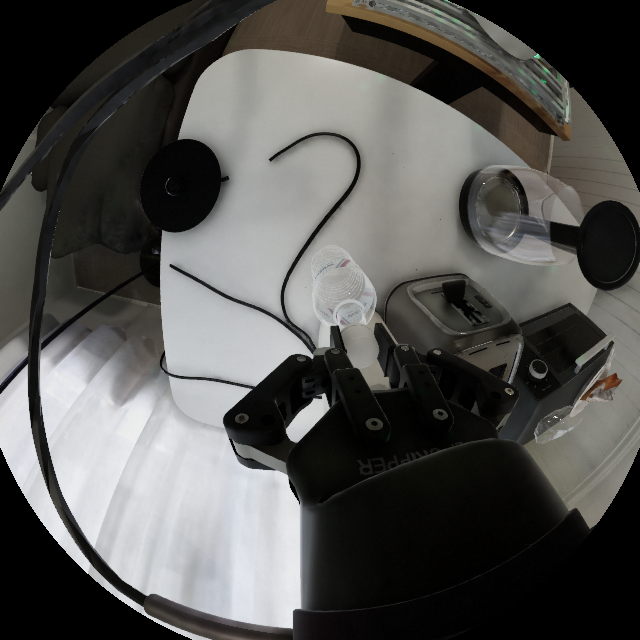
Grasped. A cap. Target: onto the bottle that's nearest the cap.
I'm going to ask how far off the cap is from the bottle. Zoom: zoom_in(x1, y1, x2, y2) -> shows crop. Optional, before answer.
zoom_in(310, 290, 410, 390)
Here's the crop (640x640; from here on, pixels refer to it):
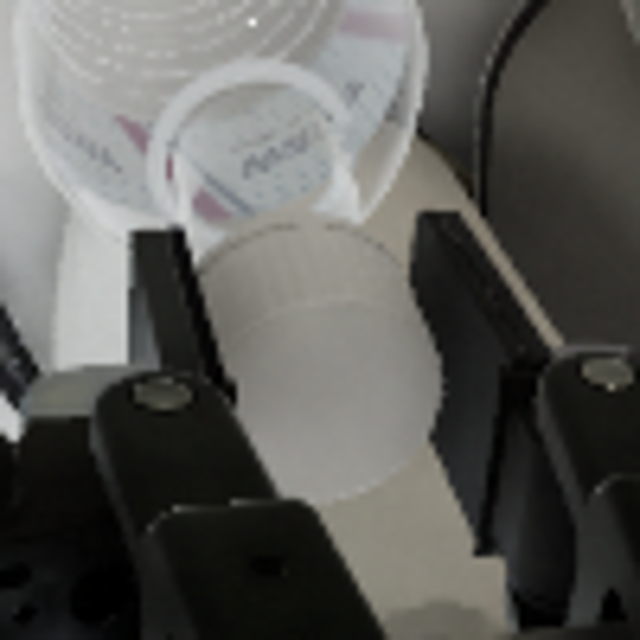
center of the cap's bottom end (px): (292, 317)
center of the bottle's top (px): (273, 220)
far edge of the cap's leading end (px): (321, 407)
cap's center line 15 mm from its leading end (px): (316, 392)
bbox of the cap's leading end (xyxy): [173, 212, 407, 415]
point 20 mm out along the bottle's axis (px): (303, 305)
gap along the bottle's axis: 19.2 mm
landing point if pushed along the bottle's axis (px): (265, 235)
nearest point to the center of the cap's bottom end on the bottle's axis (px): (301, 302)
